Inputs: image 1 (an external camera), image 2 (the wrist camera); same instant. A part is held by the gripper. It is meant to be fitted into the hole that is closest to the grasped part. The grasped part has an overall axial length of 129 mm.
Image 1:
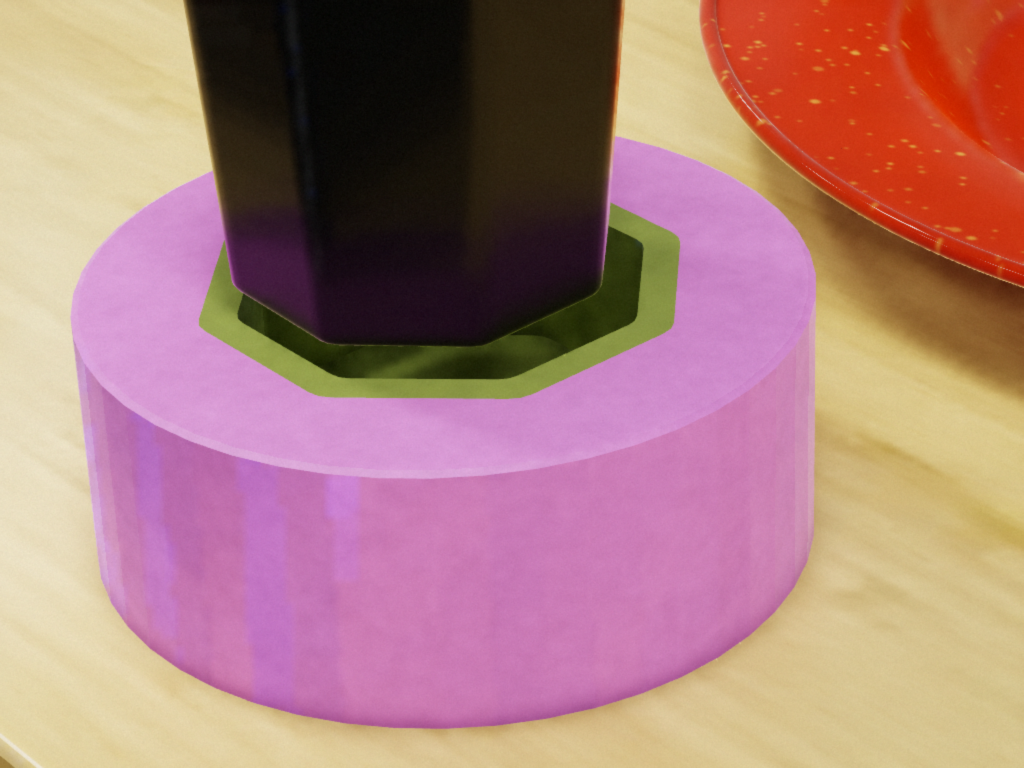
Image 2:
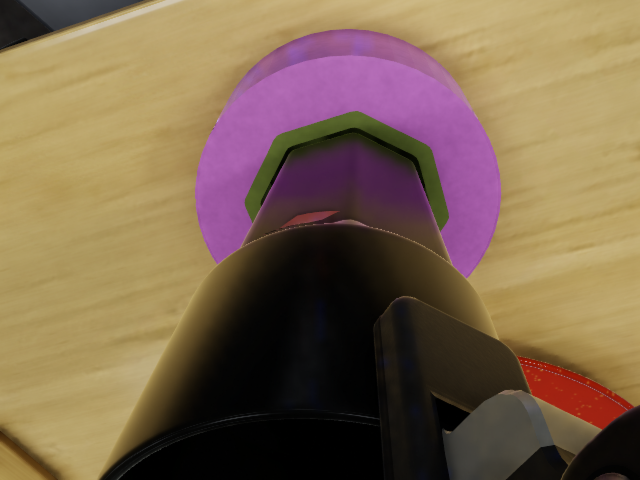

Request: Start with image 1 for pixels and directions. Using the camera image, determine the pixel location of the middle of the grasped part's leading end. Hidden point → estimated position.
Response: (423, 255)

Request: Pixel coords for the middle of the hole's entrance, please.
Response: (443, 280)

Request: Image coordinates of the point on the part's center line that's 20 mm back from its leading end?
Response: (417, 126)

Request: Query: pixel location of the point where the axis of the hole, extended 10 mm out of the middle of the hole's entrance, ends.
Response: (439, 216)

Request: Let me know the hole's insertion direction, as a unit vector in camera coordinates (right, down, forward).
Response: [0.04, 0.87, 0.50]

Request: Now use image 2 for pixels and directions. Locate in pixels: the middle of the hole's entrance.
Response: (346, 210)

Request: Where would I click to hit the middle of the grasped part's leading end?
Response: (346, 209)

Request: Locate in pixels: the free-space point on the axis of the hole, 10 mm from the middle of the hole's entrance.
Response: (346, 224)

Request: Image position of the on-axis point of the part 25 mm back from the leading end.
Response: (344, 247)

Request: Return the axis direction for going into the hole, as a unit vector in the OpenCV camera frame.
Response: [0.03, -0.50, 0.87]

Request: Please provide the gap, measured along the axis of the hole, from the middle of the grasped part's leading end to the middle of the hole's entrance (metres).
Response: 0.0046 m

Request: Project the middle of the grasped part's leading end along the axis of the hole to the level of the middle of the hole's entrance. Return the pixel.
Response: (346, 202)

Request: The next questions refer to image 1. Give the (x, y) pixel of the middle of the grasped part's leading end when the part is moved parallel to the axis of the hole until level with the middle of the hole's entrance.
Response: (424, 284)

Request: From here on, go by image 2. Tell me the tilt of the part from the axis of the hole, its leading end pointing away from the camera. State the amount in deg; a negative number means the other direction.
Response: 0

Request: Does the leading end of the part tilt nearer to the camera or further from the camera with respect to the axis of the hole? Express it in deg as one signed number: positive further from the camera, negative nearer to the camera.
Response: 0

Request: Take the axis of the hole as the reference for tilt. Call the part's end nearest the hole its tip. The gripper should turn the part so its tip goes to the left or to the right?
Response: So the tip goes to the left.

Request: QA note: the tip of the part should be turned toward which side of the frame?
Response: Left

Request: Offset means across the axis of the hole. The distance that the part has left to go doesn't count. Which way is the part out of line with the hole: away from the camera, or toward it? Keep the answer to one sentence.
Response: It is out of line toward the camera.

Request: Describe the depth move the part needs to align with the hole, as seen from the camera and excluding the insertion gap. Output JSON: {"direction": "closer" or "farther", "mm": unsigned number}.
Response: {"direction": "farther", "mm": 2.8}
